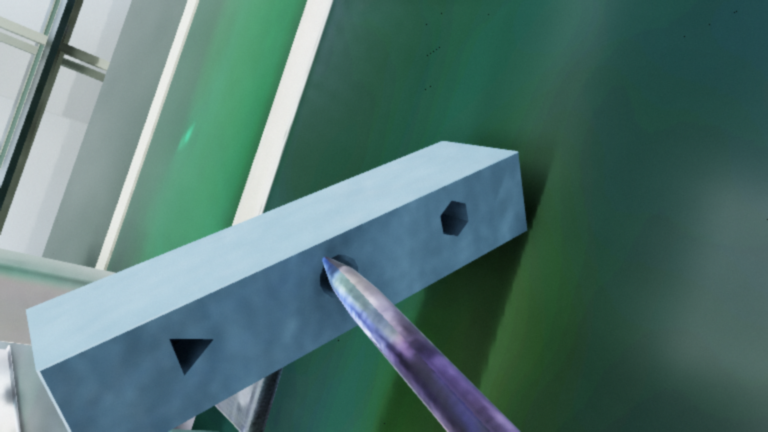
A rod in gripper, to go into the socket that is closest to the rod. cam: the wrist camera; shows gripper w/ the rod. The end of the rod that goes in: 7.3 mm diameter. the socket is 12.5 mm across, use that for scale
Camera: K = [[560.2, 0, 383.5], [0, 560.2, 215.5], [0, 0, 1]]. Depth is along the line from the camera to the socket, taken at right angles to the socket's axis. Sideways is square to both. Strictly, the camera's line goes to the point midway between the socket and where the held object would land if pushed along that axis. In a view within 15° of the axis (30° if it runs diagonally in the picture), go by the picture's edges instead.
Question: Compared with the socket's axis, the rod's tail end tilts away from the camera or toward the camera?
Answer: toward
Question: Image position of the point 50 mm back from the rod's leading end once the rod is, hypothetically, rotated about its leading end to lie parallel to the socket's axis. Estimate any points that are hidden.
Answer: (451, 327)
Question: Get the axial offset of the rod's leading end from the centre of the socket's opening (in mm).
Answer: 2 mm
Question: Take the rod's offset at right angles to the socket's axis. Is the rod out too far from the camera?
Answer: No
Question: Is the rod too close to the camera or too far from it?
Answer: Too close
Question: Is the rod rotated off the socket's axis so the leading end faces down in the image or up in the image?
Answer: up
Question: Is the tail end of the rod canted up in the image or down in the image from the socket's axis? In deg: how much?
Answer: down, 10°
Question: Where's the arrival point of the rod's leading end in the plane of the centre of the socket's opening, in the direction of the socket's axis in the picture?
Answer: (321, 257)
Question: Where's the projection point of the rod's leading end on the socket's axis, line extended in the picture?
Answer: (344, 278)
